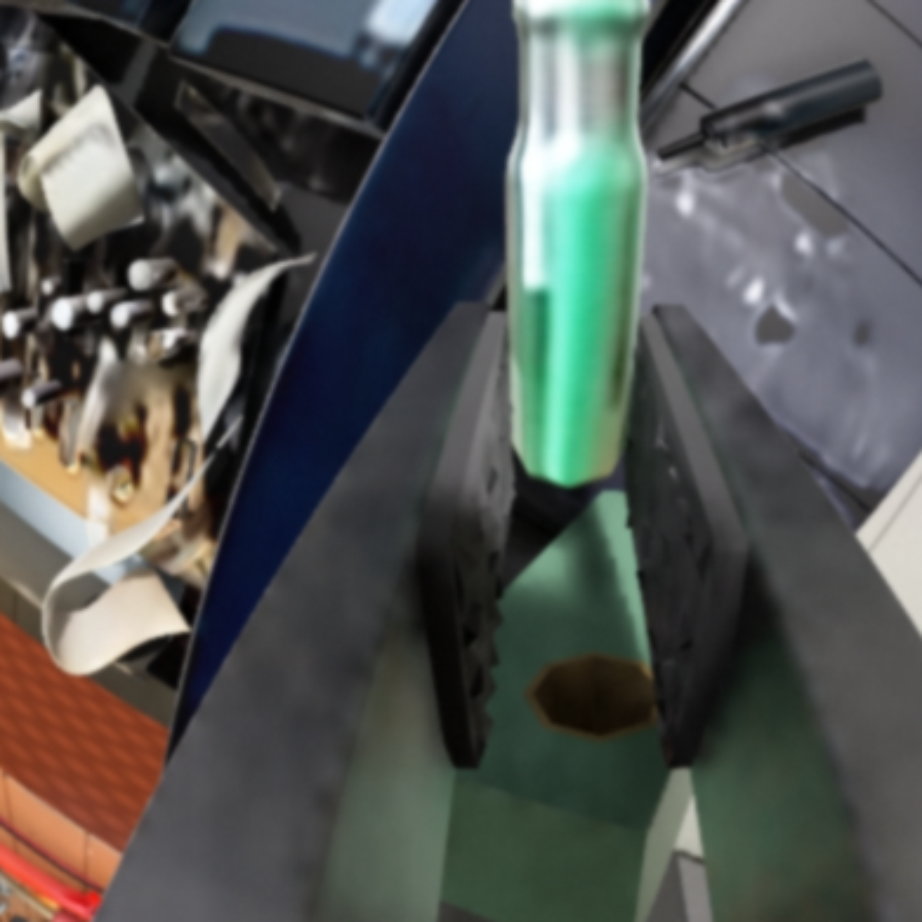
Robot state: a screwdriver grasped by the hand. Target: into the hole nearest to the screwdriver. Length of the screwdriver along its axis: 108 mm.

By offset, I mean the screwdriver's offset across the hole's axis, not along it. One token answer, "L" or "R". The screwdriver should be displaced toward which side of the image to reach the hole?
R
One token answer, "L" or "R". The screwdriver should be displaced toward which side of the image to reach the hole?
R
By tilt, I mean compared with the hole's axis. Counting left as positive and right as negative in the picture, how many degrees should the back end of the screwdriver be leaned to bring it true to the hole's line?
2°
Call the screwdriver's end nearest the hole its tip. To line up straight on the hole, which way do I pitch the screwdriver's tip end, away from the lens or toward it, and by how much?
Toward the lens, 25°
